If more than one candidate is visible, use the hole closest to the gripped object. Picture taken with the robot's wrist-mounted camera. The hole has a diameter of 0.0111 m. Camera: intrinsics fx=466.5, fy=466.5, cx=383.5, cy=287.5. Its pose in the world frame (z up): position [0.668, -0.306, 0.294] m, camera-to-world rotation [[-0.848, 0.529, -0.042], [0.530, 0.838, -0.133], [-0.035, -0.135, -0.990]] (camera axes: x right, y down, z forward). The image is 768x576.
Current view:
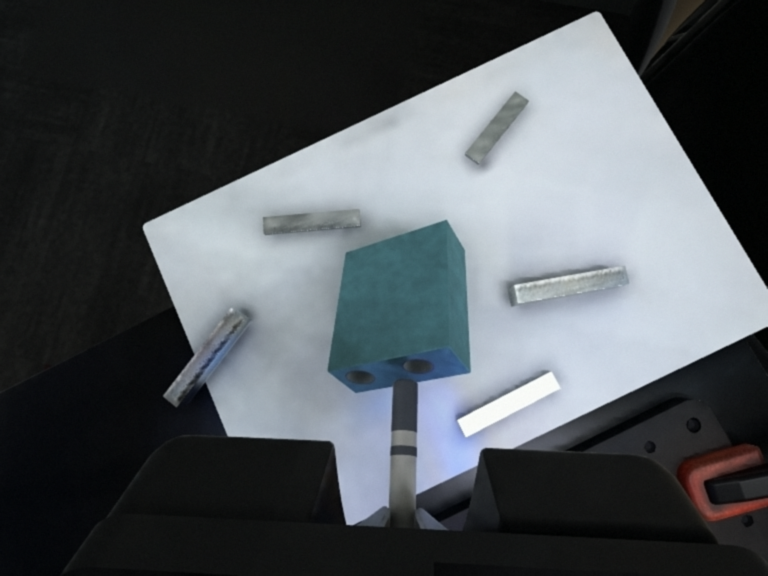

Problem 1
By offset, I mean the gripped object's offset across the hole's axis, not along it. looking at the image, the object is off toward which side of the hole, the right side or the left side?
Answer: the left side
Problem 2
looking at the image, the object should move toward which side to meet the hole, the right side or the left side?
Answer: the right side
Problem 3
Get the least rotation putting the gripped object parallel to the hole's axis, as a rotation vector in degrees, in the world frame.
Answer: [8, -5, -1]
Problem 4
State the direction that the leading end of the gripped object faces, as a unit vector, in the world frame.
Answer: [-0.53, -0.78, -0.34]
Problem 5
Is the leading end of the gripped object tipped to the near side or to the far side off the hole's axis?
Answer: near side
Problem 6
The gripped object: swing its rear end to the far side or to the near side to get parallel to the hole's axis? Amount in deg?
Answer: near side, 10°
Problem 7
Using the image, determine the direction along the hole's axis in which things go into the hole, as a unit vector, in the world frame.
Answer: [-0.50, -0.71, -0.49]
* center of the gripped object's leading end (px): [405, 381]
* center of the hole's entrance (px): [418, 366]
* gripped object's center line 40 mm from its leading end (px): [402, 501]
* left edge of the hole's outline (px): [403, 365]
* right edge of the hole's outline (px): [433, 367]
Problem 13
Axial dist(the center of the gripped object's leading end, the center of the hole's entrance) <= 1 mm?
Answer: no
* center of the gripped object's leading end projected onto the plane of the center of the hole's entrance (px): [406, 365]
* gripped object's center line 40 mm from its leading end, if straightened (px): [400, 498]
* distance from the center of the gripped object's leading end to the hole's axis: 5 mm
